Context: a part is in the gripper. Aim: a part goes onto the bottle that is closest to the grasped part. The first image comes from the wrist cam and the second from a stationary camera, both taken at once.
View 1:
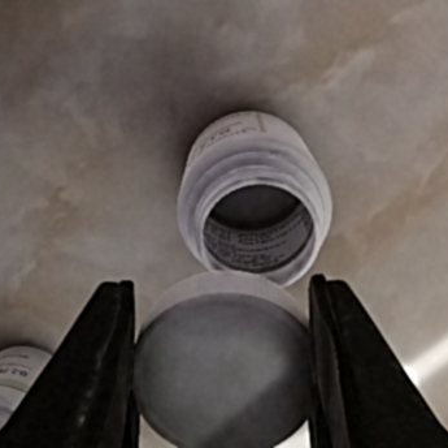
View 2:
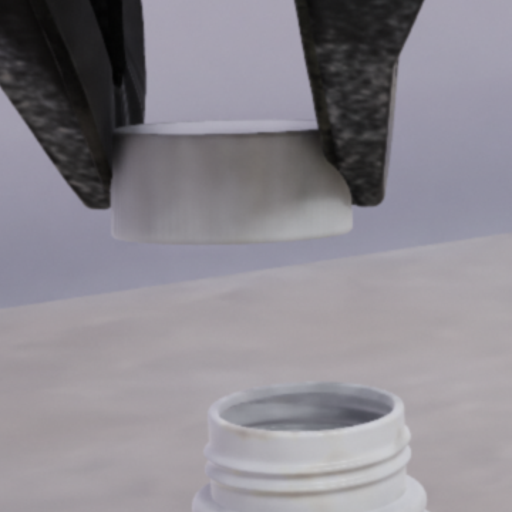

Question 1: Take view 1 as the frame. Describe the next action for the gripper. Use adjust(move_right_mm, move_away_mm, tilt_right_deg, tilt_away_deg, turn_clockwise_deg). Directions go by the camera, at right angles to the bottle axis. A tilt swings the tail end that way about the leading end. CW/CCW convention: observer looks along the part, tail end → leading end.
adjust(7.1, -11.4, 0, 7, 0)
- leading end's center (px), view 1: [226, 350]
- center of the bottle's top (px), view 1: [258, 237]
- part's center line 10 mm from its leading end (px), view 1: [225, 374]
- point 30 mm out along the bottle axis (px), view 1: [268, 300]
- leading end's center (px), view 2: [231, 232]
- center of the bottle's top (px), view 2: [305, 406]
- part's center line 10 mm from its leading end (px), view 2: [229, 148]
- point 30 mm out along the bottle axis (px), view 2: [297, 169]
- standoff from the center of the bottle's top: 24.8 mm
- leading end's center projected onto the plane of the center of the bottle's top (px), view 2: [240, 432]
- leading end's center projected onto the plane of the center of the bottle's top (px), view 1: [226, 292]
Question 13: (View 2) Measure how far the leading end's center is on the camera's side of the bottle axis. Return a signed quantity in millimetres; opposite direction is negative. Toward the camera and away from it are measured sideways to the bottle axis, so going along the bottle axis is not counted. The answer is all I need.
+10.6
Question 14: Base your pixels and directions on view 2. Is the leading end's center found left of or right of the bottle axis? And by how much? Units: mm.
8.2 mm left
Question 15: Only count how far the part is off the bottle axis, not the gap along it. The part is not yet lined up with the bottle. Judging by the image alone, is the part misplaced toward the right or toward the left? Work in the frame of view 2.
Toward the left
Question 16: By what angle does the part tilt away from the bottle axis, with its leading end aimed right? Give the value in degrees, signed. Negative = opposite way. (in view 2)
-1
